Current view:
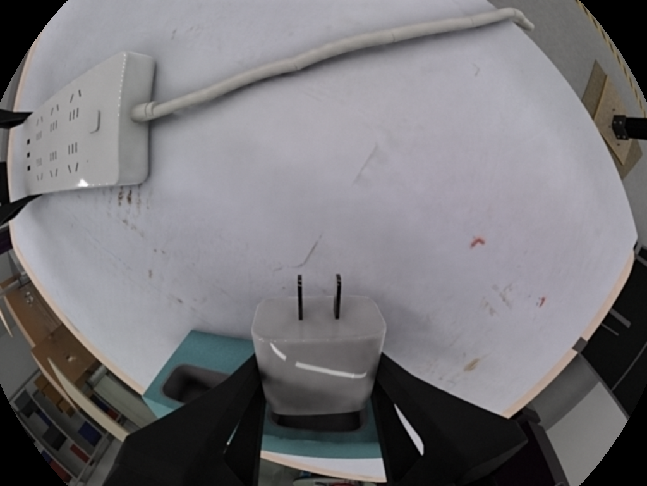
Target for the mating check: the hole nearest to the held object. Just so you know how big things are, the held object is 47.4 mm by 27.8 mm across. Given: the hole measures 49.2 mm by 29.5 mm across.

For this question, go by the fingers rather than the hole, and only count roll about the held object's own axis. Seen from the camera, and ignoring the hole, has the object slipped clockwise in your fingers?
No
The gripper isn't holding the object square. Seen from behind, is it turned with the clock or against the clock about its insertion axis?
It's turned against the clock.
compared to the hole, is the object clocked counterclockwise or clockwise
counterclockwise
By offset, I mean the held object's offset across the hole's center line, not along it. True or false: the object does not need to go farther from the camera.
False
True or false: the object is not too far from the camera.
True
